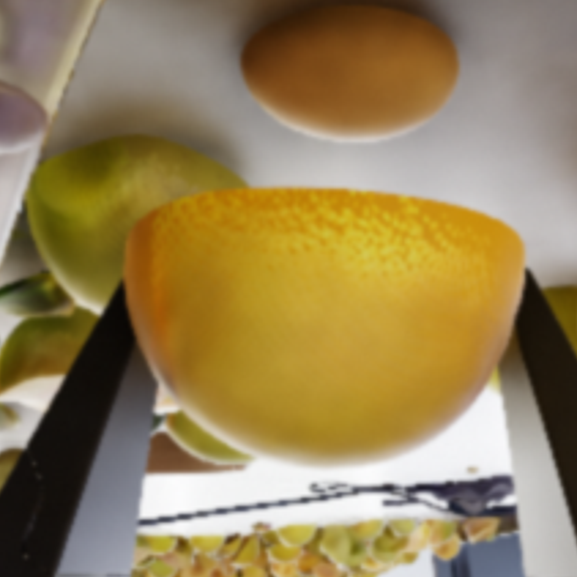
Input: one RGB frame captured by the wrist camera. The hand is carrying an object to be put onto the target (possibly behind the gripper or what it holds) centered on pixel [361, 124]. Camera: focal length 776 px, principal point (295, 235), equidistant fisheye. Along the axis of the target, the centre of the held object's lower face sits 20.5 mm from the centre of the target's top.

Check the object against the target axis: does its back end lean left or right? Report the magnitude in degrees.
Left, 7 degrees
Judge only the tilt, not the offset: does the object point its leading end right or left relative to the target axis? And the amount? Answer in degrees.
Right, 7 degrees
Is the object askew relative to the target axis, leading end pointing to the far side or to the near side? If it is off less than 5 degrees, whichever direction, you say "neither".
neither
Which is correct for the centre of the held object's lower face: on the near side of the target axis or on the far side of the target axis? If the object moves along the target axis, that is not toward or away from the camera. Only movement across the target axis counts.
Far side
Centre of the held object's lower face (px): (327, 265)
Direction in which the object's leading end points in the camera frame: [0.04, -0.91, 0.41]
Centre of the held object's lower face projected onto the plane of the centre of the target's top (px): (315, 158)
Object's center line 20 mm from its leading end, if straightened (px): (339, 383)
